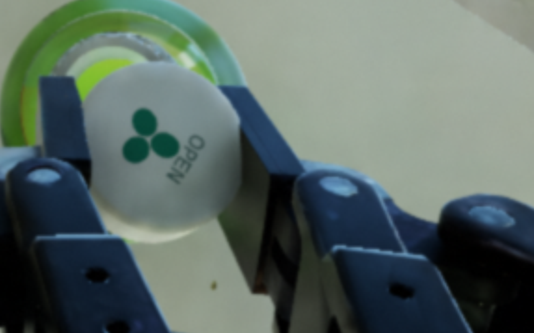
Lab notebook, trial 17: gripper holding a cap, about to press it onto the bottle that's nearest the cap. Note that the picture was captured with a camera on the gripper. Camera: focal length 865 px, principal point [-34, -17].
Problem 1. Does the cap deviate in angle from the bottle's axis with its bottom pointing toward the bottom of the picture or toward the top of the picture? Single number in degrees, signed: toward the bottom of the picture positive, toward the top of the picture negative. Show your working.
Bottom at [143, 161]
10 mm back along its center line: [152, 151]
If it were straight, that would be at [142, 160]
The difference has a component of 9.7 px toward the top of the picture
At about 5.72 px/mm, that's 9.7 / 5.72 = 1.7 mm
Its top leans asin(1.7 / 10) = 10° that way, so its bottom points toward the bottom of the picture
=> 10
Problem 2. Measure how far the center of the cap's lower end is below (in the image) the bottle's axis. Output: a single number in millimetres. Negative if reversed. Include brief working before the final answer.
Bottom at [143, 161], bottle at [112, 96]
Gap along the axis ≈ 7.1 mm
Pushed straight on, it lands at [143, 161]
Its miss has a component of 65.3 px toward the bottom of the picture
Scale that way ≈ 5.08 px/mm
Offset = 65.3 / 5.08 = 12.9 mm
=> 12.9
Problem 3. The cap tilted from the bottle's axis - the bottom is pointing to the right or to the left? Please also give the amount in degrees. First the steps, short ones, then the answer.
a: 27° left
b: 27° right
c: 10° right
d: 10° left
Bottom at [143, 161]
10 mm back along its center line: [152, 151]
If it were straight, that would be at [142, 160]
The difference has a component of 10.4 px to the right
At about 5.72 px/mm, that's 10.4 / 5.72 = 1.8 mm
Its top leans asin(1.8 / 10) = 10° that way, so its bottom points to the left
=> d
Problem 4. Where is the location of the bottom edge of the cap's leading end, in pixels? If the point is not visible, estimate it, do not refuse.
[149, 243]
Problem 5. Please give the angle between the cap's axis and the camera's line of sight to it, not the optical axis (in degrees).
14
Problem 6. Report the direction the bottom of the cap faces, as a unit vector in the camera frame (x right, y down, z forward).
[0.02, 0.37, 0.93]
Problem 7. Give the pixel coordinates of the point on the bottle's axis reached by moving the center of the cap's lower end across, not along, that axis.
[110, 93]
